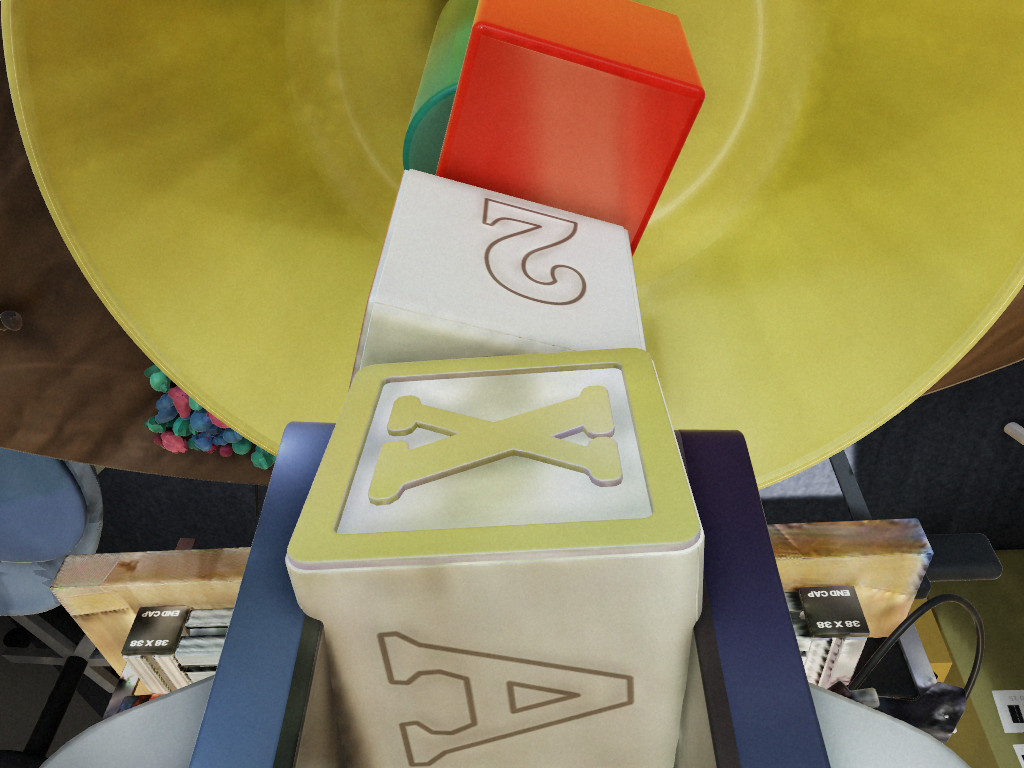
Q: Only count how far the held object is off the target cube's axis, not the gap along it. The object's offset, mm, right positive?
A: 4.5 mm
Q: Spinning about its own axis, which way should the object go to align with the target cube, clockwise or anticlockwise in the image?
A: It should go clockwise.
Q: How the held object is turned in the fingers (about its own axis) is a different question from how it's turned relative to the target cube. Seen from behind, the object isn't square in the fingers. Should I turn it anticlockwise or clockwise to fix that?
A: clockwise
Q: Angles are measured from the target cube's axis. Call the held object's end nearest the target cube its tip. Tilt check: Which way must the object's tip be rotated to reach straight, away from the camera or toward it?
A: The tip must be rotated 11.6° toward the camera.
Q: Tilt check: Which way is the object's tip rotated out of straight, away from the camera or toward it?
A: The tip is rotated 11.6° away from the camera.
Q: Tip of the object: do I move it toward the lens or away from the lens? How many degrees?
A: Toward the lens, 11.6°
